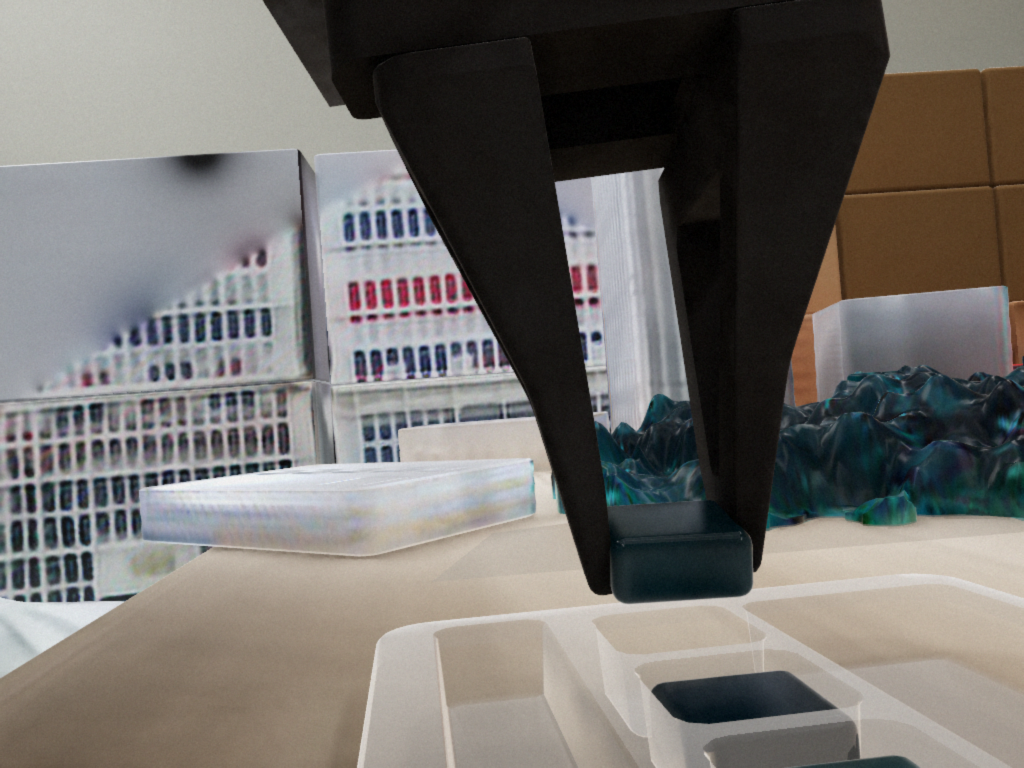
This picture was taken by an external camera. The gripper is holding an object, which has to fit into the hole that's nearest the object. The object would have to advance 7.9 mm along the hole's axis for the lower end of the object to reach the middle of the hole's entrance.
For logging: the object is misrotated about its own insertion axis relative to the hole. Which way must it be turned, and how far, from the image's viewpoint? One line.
counterclockwise 6 degrees

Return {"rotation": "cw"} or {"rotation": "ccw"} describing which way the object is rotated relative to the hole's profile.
{"rotation": "cw"}

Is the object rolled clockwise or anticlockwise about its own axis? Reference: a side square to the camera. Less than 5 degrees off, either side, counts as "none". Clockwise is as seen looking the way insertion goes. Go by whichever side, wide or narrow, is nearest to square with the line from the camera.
Anticlockwise

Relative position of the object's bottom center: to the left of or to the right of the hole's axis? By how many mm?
0.1 mm right

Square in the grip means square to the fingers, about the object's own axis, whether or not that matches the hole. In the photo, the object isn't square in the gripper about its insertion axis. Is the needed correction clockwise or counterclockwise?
Clockwise

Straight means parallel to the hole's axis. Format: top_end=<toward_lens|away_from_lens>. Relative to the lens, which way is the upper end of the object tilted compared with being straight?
top_end=toward_lens

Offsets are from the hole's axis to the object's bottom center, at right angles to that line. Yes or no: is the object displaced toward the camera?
Yes

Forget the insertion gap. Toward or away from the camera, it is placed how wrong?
Too much toward the camera

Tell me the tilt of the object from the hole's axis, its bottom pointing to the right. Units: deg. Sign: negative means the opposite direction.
-2

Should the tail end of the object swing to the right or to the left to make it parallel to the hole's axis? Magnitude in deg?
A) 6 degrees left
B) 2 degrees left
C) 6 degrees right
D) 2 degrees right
B

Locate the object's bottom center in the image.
(671, 580)

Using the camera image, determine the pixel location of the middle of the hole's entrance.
(674, 627)

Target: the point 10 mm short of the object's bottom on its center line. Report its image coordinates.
(669, 517)

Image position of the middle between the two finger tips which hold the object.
(671, 579)

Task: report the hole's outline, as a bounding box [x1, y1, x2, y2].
[589, 604, 772, 656]

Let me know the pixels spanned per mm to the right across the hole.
6.5

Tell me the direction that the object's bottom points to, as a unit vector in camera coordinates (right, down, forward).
[0.06, 0.99, 0.13]

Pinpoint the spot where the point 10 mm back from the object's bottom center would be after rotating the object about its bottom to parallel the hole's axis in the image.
(666, 515)

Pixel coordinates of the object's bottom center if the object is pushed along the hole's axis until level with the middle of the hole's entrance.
(675, 631)
